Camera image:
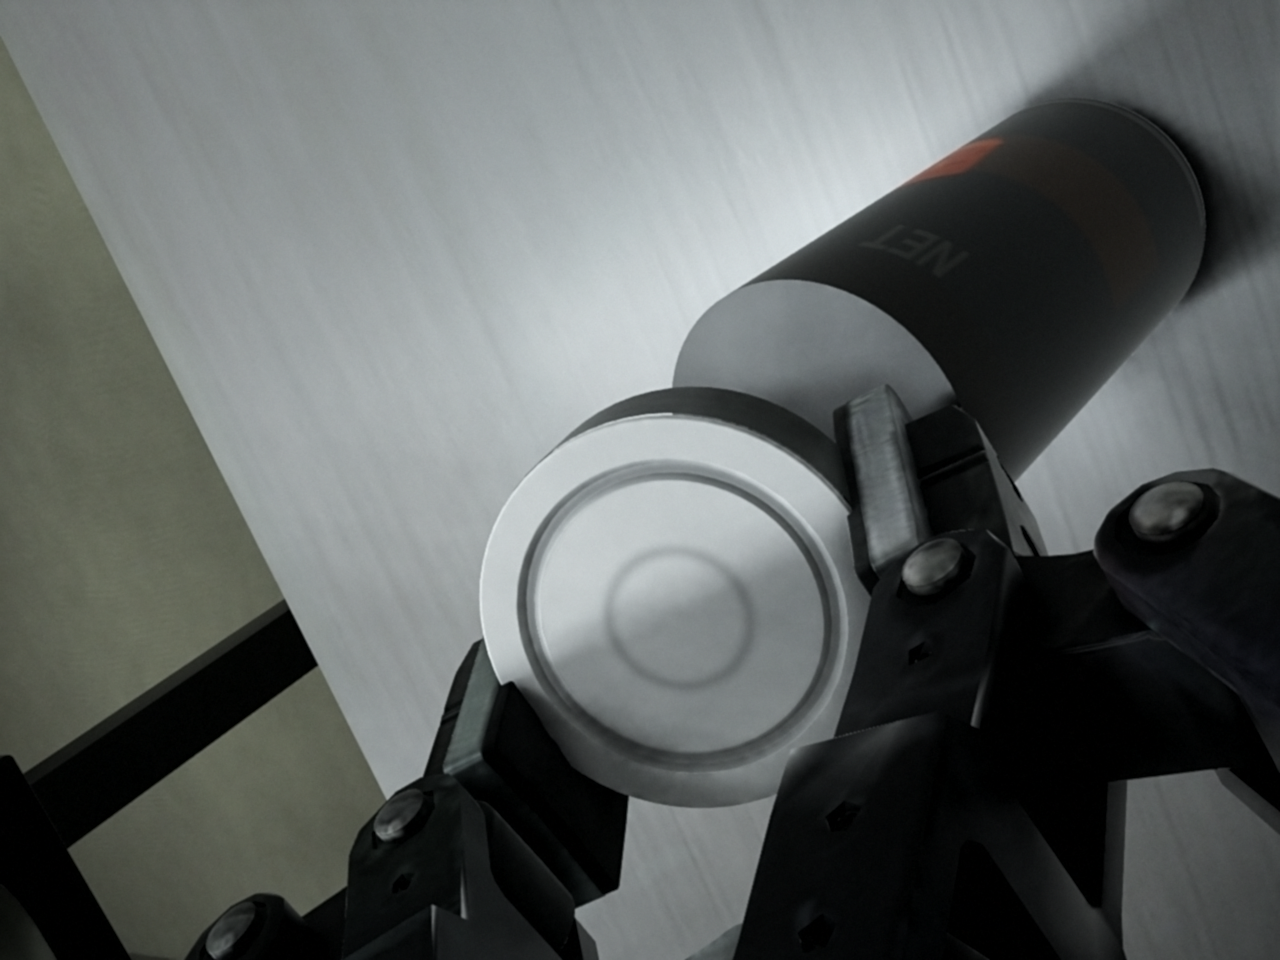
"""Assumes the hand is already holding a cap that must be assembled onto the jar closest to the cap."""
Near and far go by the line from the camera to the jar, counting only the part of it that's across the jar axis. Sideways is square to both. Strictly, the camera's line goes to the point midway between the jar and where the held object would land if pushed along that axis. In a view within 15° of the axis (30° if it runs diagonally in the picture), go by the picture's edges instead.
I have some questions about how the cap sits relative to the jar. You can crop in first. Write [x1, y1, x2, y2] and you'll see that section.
[510, 20, 1270, 780]
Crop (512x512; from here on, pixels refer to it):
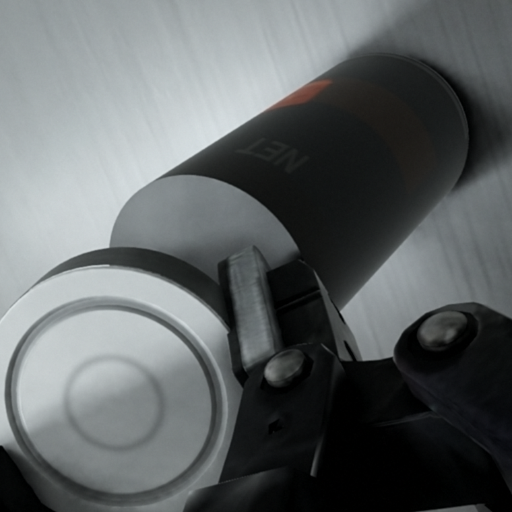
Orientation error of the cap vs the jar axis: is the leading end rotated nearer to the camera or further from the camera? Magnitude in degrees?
24° further
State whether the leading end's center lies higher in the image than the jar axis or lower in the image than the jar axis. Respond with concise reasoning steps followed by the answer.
Leading end at (129, 374), jar at (204, 285)
Gap along the axis ≈ 27.1 mm
Pushed straight on, it lands at (211, 302)
Its miss has a component of 16.8 px toward the bottom of the picture
Scale that way ≈ 5.71 px/mm
Offset = 16.8 / 5.71 = 2.9 mm
So: lower
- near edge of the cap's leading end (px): (220, 285)
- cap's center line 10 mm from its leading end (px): (117, 397)
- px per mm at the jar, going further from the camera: 4.5
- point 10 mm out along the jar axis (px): (176, 309)
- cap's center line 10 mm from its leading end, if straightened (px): (93, 405)
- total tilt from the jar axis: 25°
